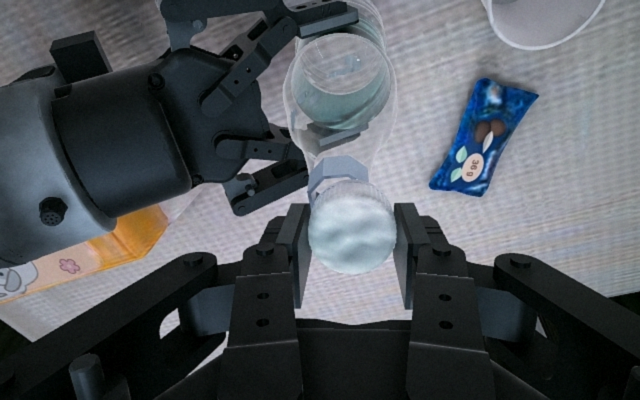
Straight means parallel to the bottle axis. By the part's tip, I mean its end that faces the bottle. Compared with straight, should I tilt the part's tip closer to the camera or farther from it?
Closer to the camera.
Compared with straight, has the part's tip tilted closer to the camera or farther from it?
Farther from the camera.
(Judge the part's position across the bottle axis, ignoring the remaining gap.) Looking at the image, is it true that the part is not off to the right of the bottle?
No
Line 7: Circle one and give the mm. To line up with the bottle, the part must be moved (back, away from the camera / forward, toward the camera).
Forward, toward the camera, 2 mm
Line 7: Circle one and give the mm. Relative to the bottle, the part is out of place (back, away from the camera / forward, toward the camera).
Back, away from the camera, 2 mm
